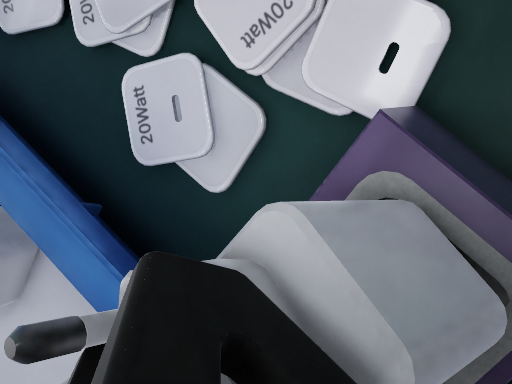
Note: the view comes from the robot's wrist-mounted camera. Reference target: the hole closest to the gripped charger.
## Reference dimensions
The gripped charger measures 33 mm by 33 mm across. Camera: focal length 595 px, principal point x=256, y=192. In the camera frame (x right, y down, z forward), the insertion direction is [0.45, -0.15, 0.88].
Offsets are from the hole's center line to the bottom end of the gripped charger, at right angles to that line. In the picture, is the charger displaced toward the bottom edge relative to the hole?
No

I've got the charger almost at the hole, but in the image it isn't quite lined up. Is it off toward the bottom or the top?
top

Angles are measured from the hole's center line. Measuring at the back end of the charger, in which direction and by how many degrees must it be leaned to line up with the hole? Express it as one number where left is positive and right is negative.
-10.7°

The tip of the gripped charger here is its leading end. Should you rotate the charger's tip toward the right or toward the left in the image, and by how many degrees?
Toward the left, 10.7°

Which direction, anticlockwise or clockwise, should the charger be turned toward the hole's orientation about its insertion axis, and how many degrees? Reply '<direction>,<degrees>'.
anticlockwise,4.9

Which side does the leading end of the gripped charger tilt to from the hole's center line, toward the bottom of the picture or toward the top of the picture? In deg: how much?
down, 7.6°

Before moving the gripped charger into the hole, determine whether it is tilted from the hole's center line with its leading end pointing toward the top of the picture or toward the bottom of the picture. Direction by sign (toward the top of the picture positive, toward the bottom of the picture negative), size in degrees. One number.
-7.6

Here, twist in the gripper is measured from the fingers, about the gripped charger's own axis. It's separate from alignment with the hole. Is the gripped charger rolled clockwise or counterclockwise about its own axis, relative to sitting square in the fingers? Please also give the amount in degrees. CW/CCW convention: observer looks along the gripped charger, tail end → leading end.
clockwise, 5.9°

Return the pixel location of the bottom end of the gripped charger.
x=399, y=303

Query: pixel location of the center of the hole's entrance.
x=396, y=301

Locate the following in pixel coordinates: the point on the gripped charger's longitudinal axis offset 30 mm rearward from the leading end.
x=322, y=330

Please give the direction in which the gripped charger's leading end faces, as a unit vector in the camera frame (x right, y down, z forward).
[0.61, 0.00, 0.80]

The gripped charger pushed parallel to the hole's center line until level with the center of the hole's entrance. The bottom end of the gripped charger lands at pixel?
x=405, y=295

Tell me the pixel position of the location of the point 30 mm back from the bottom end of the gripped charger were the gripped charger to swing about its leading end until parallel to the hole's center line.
x=353, y=362
